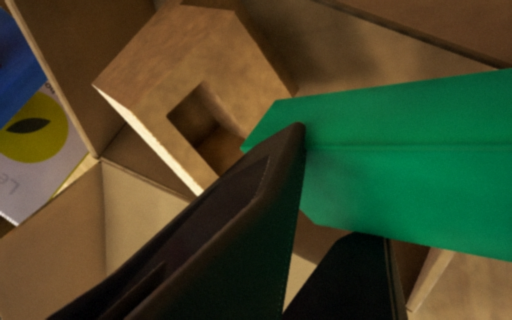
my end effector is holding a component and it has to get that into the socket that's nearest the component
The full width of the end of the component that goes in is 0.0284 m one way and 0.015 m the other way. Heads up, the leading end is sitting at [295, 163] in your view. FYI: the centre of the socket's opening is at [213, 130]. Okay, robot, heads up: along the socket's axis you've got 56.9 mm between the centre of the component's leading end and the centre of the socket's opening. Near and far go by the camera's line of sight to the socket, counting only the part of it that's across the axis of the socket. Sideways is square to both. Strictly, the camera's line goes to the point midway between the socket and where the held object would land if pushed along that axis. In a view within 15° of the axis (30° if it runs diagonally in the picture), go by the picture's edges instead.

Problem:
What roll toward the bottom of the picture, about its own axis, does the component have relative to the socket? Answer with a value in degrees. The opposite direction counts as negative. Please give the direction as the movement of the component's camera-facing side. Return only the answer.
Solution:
3
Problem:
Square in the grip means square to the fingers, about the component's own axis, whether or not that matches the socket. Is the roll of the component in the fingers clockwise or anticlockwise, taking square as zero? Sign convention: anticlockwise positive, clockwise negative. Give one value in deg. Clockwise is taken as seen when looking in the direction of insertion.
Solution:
3
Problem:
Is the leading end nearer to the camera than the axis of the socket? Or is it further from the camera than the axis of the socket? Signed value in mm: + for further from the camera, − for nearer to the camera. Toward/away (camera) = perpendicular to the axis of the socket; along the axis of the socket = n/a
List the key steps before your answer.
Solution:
Leading end at [295, 163], socket at [213, 130]
Gap along the axis ≈ 56.9 mm
Pushed straight in, it lands at [199, 113]
Its miss has a component of 20.7 px nearer to the camera
Scale that way ≈ 2.74 px/mm
Offset = 20.7 / 2.74 = 7.6 mm
Answer: -7.6
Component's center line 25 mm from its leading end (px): [371, 166]
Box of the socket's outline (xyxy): [165, 78, 256, 179]
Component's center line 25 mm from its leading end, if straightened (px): [365, 200]
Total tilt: 15 degrees
